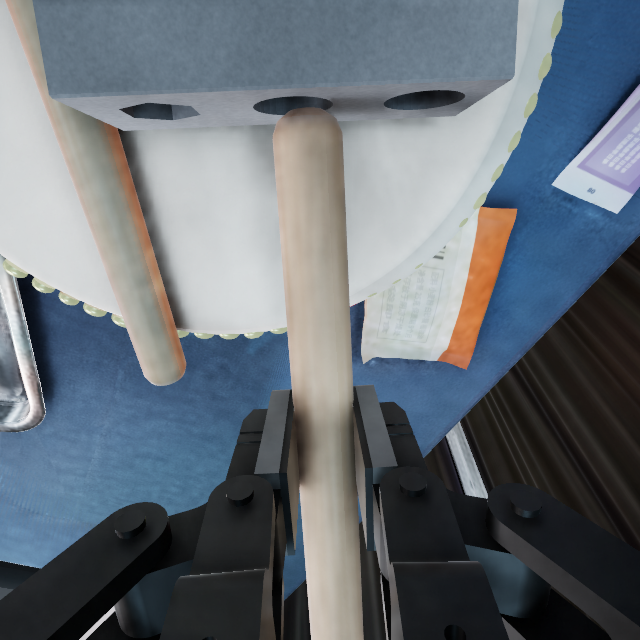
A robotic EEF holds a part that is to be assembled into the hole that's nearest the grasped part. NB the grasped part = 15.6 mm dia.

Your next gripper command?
Shift the part 2.8 mm to the left. Then guide it straight in.
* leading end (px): [306, 111]
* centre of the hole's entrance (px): [293, 106]
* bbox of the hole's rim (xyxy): [253, 96, 332, 115]
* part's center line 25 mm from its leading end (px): [312, 226]
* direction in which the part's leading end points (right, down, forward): [-0.06, -0.97, -0.24]
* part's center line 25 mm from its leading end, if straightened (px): [311, 227]
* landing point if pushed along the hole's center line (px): [305, 105]
